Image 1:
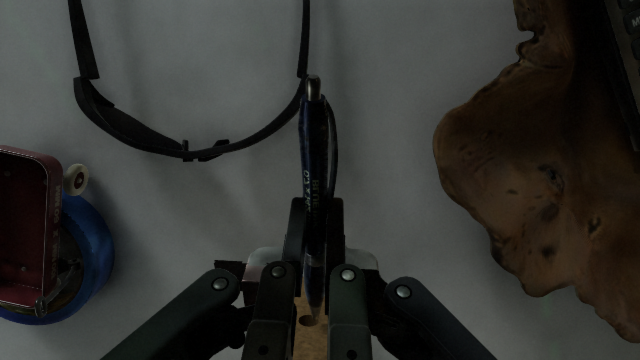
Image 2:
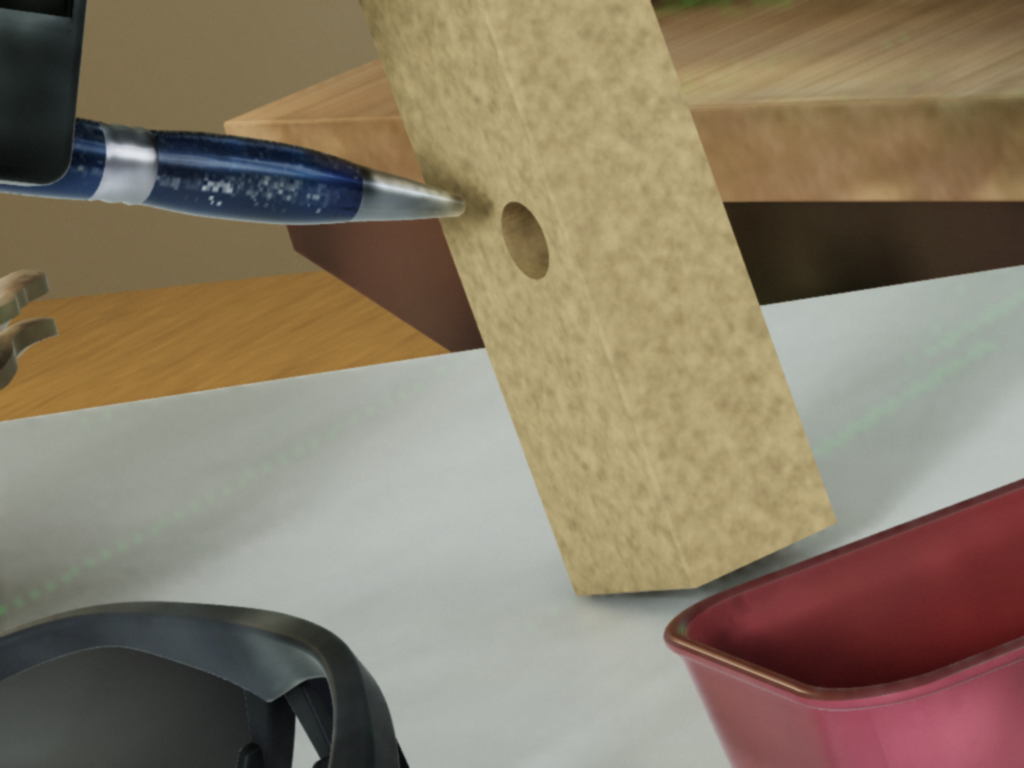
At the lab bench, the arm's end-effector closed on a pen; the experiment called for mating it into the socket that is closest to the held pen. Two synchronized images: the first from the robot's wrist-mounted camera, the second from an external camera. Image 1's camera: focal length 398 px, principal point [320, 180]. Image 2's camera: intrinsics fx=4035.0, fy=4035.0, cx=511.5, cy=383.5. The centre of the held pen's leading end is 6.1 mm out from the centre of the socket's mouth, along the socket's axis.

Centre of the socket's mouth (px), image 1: [308, 320]
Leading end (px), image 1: [315, 318]
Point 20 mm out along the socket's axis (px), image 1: [310, 289]
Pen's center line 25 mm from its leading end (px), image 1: [315, 291]
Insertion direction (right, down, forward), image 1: [-0.05, 0.97, 0.24]
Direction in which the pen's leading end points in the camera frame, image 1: [0.00, 0.78, 0.62]
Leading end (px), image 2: [461, 206]
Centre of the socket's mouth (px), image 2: [525, 240]
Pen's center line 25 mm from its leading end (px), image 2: [309, 187]
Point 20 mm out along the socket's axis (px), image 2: [408, 287]
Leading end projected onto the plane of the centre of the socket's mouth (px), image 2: [496, 192]
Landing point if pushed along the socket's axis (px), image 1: [315, 328]
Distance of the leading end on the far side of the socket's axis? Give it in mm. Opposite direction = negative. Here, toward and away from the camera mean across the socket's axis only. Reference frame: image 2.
2.6
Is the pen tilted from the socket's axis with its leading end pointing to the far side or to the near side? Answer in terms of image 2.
Far side
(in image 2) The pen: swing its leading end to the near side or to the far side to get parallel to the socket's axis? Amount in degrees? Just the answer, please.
7° to the near side
